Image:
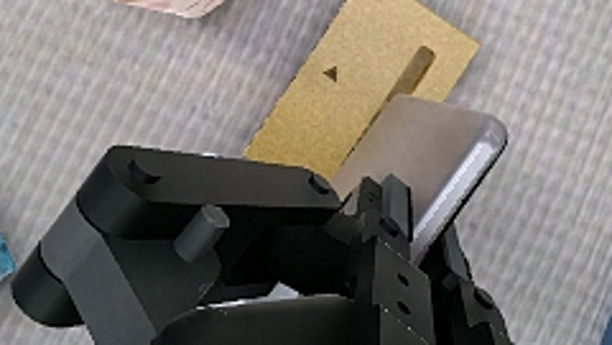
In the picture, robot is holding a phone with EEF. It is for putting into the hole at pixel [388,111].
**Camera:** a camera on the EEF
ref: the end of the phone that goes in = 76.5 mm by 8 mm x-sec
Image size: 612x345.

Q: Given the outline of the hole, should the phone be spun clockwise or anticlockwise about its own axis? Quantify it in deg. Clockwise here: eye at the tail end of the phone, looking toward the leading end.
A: Anticlockwise, 3.8°
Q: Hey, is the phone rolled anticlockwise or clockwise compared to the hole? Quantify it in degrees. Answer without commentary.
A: Clockwise, 3.8°
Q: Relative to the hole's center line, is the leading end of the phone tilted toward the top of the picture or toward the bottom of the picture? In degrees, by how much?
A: Down, 2.5°
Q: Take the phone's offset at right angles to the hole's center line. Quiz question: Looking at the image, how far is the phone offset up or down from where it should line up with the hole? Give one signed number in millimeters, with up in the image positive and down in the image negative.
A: -20 mm
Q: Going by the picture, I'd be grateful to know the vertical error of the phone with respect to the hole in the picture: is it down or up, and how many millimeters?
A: Down, 20 mm
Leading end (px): [355, 159]
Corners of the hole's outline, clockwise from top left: [421, 43], [438, 54], [354, 180], [338, 169]
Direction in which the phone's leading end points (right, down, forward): [-0.08, 0.08, 0.99]
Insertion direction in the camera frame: [-0.06, 0.04, 1.00]
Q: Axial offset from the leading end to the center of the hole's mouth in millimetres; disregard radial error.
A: Can't tell exactly from nearly end-on: roughly 6 to 43 mm. A side view would help.
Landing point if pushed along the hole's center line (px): [352, 150]
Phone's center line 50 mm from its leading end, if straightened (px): [363, 181]
